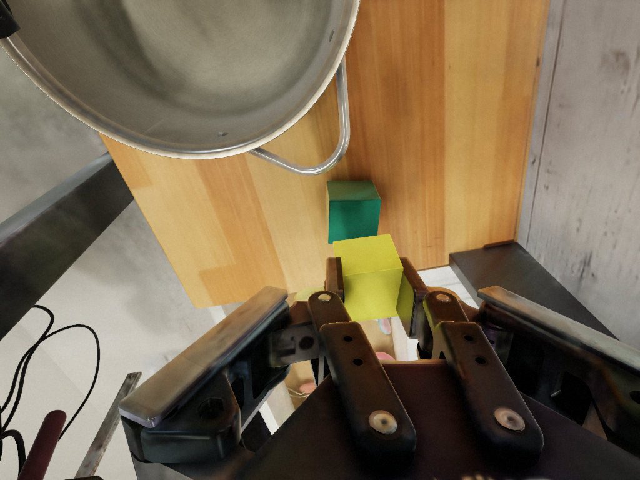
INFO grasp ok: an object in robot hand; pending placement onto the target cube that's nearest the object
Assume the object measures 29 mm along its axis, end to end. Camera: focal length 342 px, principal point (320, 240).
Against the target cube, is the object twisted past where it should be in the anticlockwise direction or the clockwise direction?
anticlockwise
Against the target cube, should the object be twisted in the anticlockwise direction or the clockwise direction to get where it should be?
clockwise
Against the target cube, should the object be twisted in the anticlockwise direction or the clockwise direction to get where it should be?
clockwise
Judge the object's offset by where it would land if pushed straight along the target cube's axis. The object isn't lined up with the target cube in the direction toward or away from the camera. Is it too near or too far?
Too far
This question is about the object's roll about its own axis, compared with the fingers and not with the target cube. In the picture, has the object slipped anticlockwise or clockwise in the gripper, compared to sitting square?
anticlockwise
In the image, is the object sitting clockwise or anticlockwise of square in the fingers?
anticlockwise
